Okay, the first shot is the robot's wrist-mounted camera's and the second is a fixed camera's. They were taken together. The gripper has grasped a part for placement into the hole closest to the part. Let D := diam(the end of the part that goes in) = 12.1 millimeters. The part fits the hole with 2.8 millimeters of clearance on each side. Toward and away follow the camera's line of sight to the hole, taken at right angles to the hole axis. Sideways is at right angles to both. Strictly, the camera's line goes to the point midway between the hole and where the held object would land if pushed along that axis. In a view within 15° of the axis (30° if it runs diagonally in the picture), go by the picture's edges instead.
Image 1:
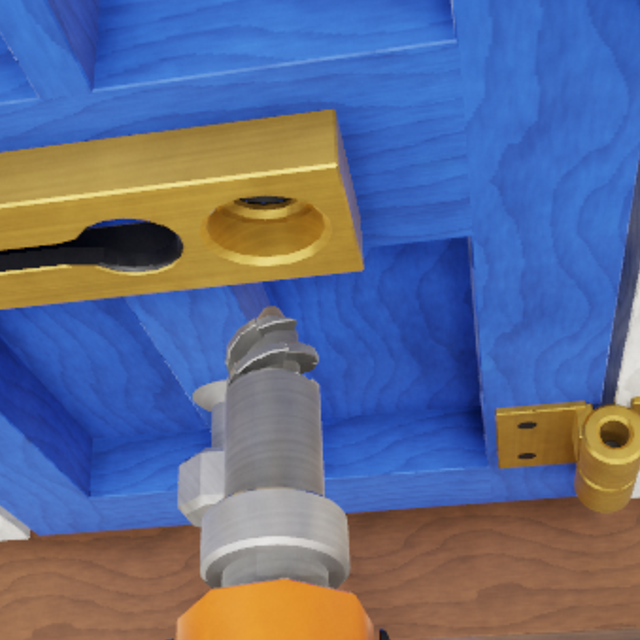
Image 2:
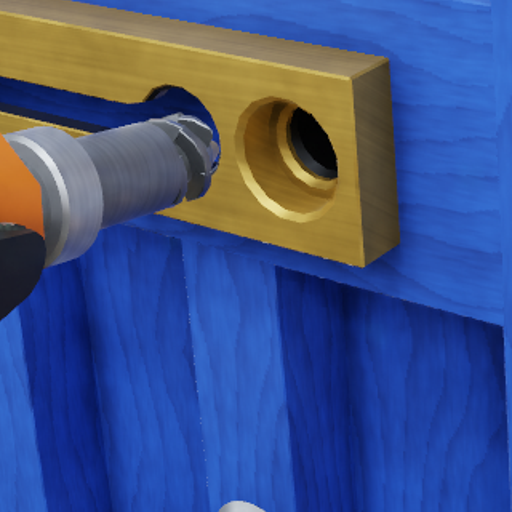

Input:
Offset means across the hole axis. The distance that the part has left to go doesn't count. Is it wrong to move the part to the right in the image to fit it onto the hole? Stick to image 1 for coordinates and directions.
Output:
Yes
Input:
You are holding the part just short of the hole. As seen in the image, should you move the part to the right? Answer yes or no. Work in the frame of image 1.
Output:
No
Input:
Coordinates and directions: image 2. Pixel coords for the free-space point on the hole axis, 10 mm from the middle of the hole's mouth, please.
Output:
(244, 183)
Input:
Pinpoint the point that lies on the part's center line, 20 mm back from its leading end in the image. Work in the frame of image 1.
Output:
(273, 437)
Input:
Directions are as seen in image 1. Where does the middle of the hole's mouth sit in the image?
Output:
(265, 230)
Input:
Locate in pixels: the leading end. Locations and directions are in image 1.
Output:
(271, 309)
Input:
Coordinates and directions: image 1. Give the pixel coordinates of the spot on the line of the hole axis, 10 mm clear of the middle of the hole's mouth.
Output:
(266, 289)
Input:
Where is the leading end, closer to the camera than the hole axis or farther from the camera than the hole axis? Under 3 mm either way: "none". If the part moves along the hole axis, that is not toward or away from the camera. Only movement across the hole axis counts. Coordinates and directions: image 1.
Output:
closer
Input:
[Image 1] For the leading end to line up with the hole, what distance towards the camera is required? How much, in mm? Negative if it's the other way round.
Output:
-9.1
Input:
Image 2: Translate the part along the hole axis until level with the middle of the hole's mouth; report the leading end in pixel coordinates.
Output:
(295, 106)
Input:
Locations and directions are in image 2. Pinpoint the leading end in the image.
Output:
(214, 148)
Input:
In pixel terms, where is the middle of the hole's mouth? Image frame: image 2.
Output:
(287, 159)
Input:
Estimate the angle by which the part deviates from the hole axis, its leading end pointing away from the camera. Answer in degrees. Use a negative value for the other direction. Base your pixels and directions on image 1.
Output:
+10
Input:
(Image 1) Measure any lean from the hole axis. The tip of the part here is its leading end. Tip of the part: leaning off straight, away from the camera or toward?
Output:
Away
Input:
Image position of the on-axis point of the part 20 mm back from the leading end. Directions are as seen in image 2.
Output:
(116, 175)
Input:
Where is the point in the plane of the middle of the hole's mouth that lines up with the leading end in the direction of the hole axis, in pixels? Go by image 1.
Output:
(269, 196)
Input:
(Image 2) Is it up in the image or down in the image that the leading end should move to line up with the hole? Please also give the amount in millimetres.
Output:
6.3 mm down
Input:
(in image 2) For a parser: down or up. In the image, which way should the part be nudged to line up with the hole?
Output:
down
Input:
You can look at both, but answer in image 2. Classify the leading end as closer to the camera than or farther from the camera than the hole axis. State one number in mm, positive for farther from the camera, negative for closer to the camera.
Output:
-6.5
